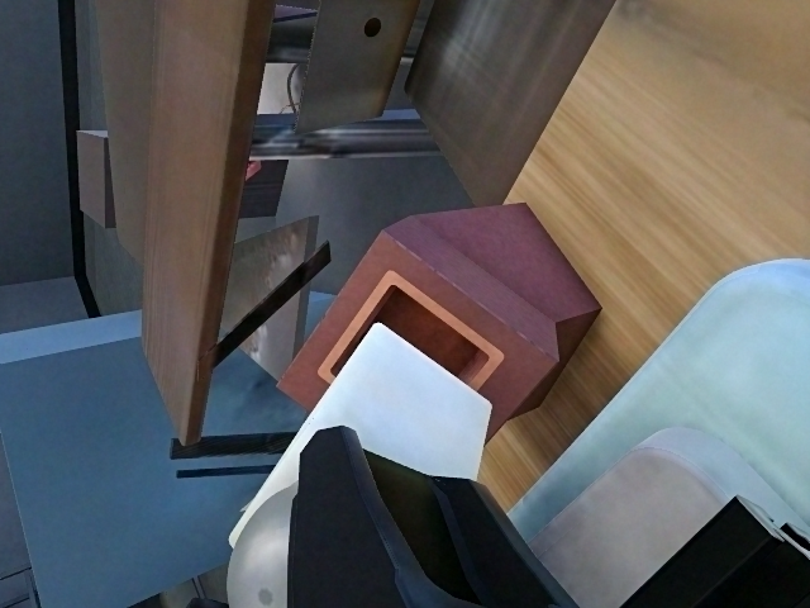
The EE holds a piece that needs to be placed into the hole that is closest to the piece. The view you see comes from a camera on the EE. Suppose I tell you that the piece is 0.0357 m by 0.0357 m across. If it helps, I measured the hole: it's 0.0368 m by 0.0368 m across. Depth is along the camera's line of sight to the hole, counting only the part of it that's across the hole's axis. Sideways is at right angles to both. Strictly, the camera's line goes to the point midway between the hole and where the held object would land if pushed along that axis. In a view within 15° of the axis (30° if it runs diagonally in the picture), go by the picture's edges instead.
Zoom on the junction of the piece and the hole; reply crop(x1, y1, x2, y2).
crop(210, 220, 570, 580)
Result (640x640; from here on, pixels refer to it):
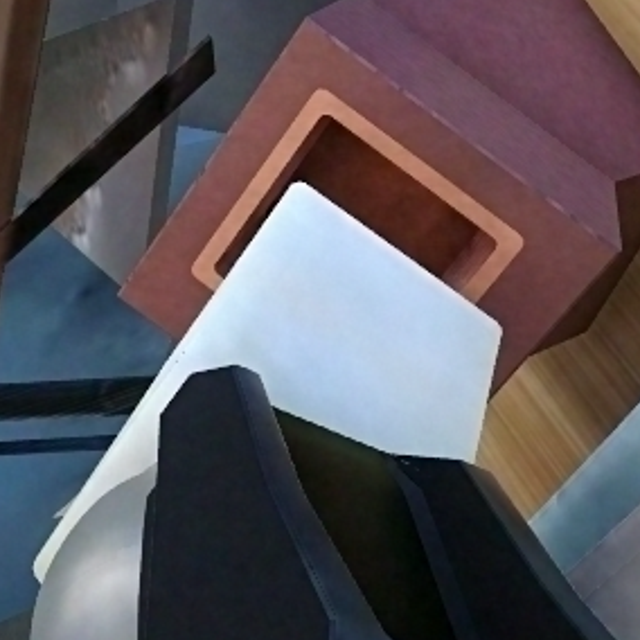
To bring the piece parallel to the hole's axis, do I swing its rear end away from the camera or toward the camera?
Away
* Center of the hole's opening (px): x=350, y=257
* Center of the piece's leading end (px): x=331, y=344
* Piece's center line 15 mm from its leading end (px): x=312, y=385
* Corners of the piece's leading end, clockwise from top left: x=300, y=176, x=504, y=324, x=360, y=506, x=167, y=364
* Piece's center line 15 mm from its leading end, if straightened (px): x=304, y=394
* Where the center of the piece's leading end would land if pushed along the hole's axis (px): x=372, y=268
